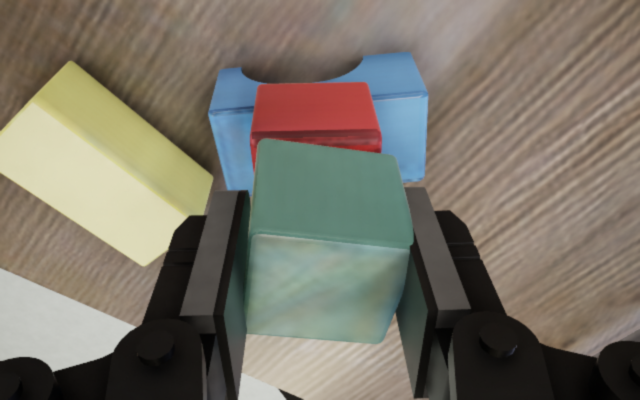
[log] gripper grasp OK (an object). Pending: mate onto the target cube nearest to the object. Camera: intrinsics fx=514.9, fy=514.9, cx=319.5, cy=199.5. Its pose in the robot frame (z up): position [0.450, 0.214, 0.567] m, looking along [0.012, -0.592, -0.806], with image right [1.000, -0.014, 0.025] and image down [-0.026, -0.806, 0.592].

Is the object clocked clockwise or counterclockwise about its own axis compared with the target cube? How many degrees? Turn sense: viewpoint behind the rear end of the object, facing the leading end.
Clockwise, 11°
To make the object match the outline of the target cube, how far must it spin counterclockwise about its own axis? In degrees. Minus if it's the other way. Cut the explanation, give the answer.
11
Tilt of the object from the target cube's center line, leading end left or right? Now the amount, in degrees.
0°
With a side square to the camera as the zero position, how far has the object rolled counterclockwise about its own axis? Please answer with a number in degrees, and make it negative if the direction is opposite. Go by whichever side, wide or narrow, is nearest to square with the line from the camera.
-12
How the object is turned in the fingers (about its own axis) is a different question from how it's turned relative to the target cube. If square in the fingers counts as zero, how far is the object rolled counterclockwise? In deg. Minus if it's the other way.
-10
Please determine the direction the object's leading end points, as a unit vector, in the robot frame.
[0.00, 0.07, -1.00]
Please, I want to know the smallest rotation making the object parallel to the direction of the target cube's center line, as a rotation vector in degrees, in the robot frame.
[-4, 0, 0]
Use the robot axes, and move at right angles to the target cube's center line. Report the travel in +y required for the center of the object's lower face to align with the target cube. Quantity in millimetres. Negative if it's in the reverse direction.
0
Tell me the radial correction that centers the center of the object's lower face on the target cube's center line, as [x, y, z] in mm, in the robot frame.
[-0.1, 0.3, 0.0]
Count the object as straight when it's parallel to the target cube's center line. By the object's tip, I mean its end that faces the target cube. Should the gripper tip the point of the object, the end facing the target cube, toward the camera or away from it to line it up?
Away from it
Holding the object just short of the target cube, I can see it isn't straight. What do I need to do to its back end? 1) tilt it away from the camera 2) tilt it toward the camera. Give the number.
2
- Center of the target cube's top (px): (318, 192)
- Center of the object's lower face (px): (318, 196)
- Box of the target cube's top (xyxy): [248, 137, 385, 240]
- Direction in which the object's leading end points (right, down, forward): [-0.03, -0.64, 0.77]
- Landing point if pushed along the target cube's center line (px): (318, 193)
